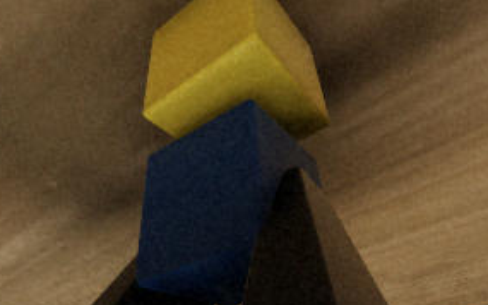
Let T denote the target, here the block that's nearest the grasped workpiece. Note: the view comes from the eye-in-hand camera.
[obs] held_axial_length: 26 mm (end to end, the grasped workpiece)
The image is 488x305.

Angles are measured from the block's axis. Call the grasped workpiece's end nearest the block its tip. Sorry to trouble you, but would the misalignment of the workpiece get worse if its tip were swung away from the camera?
No
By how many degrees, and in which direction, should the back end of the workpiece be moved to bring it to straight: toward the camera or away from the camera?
2.8°, toward the camera
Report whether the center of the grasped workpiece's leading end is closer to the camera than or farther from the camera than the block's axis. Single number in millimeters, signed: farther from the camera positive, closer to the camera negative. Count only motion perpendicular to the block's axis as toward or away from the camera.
5.5
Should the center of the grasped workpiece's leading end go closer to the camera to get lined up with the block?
Yes
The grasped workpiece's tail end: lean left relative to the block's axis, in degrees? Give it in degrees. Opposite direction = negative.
0.4
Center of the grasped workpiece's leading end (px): (234, 157)
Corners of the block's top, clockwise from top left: (139, 116), (256, 34), (333, 126), (230, 178)
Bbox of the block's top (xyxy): [139, 34, 333, 178]
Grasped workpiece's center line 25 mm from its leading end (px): (241, 279)
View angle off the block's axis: 46.2°
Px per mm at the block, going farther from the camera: 3.5
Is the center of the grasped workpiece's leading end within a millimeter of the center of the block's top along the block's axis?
No
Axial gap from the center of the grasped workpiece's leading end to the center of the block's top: 4.4 mm
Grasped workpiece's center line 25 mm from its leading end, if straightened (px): (241, 276)
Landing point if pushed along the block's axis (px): (233, 140)
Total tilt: 2.8°
